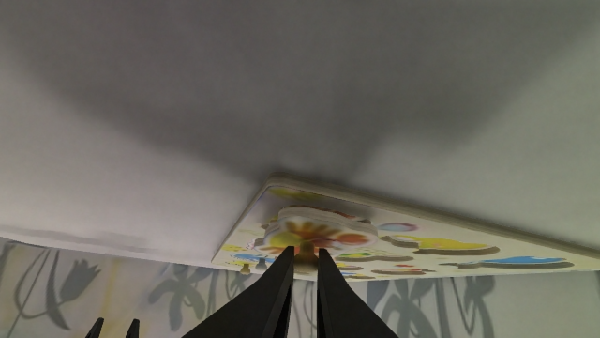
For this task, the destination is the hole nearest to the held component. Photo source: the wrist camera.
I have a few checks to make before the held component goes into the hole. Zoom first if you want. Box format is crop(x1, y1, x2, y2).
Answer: crop(170, 98, 410, 338)
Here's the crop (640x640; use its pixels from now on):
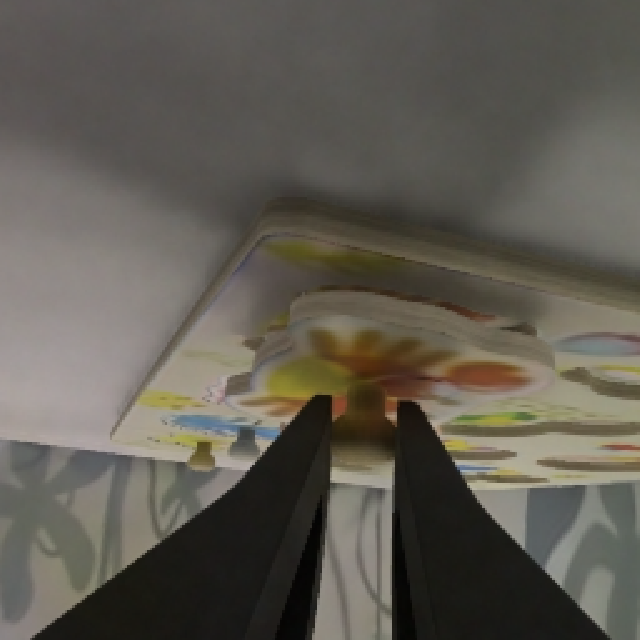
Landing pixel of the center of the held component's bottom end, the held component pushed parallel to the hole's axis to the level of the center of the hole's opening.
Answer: (379, 321)
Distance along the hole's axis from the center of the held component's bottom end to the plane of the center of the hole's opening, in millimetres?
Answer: 9.1 mm
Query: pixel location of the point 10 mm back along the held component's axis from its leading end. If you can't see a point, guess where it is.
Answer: (372, 430)
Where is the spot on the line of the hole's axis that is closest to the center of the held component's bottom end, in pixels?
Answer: (375, 387)
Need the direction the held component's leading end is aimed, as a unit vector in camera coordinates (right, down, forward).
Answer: [0.09, -0.82, 0.56]
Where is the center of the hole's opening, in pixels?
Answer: (378, 340)
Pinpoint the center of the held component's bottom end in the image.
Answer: (375, 372)
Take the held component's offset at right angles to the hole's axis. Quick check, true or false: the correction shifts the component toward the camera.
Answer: False
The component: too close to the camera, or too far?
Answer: Too close
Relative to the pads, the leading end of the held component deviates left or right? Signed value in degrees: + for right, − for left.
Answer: +1
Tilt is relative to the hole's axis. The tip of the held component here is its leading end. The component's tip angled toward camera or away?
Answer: away
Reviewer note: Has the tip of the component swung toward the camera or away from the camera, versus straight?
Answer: The tip has swung 7° away from the camera.
